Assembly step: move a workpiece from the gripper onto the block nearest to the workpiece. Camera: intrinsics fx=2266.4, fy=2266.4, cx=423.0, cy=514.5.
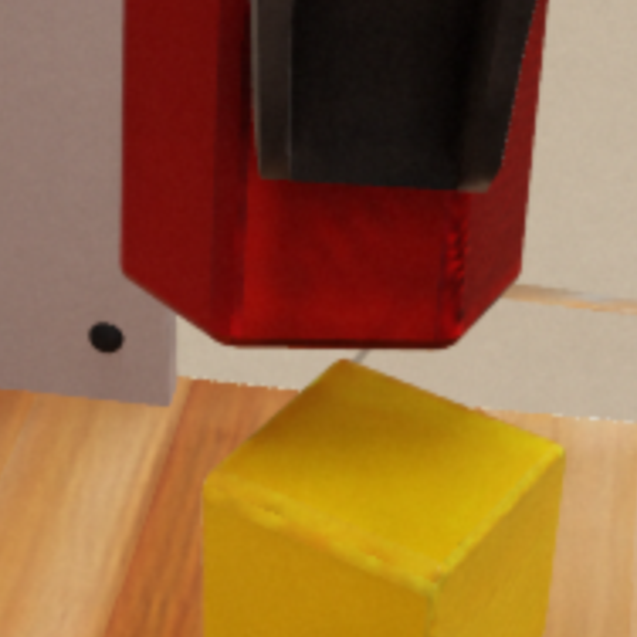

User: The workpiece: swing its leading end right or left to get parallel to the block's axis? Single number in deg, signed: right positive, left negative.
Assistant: 1.2

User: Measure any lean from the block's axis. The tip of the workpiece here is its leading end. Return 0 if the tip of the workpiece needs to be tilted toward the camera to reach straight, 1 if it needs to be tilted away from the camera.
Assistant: 1

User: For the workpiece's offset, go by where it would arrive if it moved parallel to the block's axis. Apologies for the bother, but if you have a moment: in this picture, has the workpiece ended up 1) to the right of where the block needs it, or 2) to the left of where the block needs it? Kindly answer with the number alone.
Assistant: 2

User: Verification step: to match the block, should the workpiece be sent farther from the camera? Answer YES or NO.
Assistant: NO

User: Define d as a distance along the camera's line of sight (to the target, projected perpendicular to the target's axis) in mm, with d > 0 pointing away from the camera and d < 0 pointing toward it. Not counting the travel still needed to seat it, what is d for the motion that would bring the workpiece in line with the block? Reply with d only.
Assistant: -8
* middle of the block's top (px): [387, 456]
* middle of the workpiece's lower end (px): [321, 280]
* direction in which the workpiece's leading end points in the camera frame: [-0.07, 0.88, 0.47]
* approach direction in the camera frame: [-0.05, 0.78, 0.63]
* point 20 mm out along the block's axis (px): [396, 299]

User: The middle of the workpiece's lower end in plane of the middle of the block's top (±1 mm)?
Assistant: no
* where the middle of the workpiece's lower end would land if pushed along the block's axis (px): [317, 407]
